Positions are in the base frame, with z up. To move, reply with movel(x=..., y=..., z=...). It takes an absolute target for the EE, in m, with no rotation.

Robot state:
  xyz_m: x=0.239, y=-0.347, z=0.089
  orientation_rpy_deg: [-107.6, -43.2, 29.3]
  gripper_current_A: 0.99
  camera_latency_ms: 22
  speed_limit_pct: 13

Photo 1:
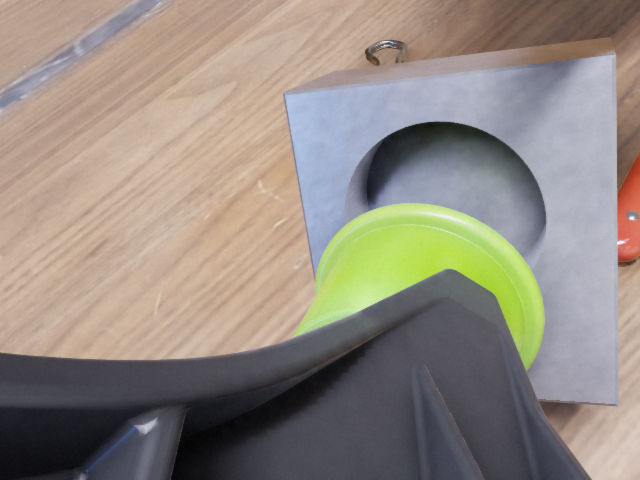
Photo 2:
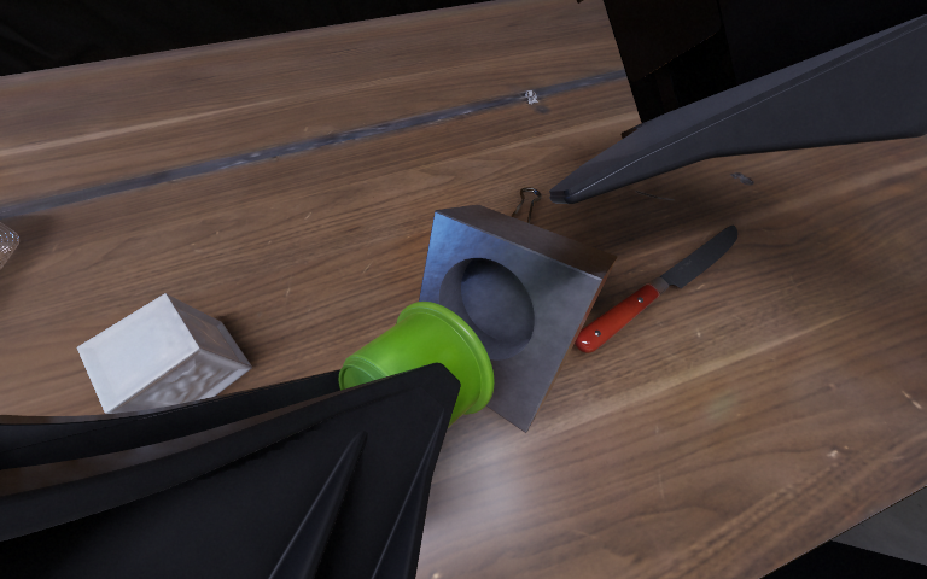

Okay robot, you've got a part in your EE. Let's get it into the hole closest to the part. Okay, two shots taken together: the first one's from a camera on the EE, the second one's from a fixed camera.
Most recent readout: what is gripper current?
0.99 A
